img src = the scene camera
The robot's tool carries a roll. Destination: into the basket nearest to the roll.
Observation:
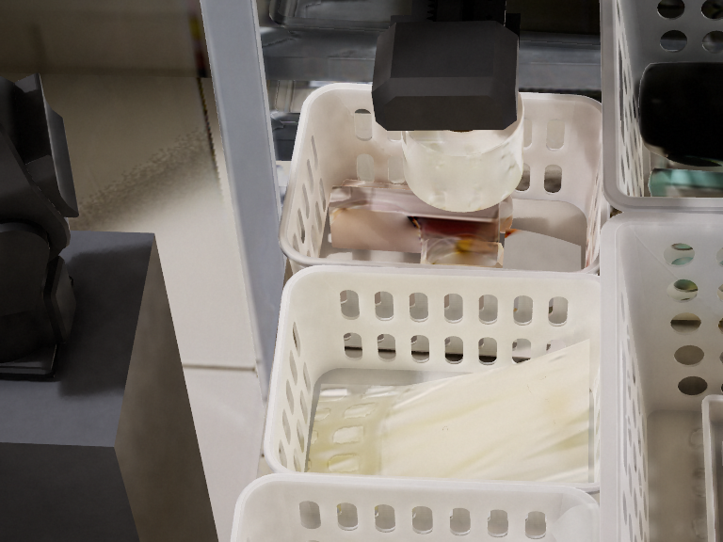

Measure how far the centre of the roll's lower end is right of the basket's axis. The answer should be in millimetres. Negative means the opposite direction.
7.2

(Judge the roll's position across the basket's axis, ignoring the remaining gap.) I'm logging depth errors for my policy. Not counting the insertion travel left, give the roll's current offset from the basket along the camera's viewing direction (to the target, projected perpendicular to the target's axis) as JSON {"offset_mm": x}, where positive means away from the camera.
{"offset_mm": 3.1}

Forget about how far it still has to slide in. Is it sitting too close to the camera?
No

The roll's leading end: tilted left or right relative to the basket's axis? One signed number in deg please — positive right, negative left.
1
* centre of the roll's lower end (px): x=463, y=166
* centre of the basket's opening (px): x=448, y=175
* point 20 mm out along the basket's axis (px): x=448, y=149
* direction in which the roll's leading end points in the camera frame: [0.06, 0.61, 0.79]
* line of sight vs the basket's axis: 41 degrees
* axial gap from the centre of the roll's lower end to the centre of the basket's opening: 3.8 mm
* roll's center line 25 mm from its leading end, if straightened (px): x=463, y=132
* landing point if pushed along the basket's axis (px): x=463, y=171
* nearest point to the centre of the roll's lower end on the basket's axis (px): x=448, y=170
